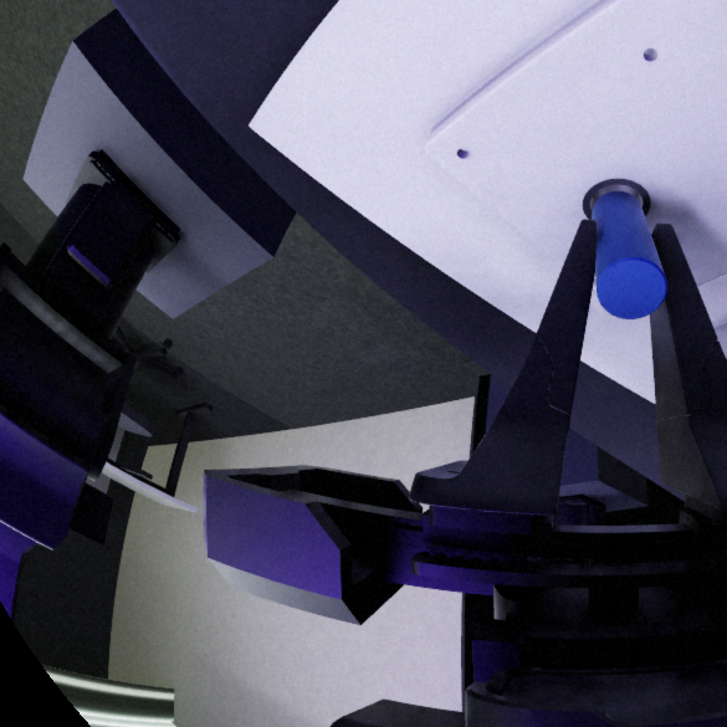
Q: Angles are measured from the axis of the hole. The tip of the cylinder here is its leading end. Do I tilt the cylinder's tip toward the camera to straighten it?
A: Yes.
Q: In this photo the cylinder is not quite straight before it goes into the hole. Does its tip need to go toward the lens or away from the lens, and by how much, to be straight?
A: Toward the lens, 23°
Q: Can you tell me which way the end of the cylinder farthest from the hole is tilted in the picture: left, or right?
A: Right
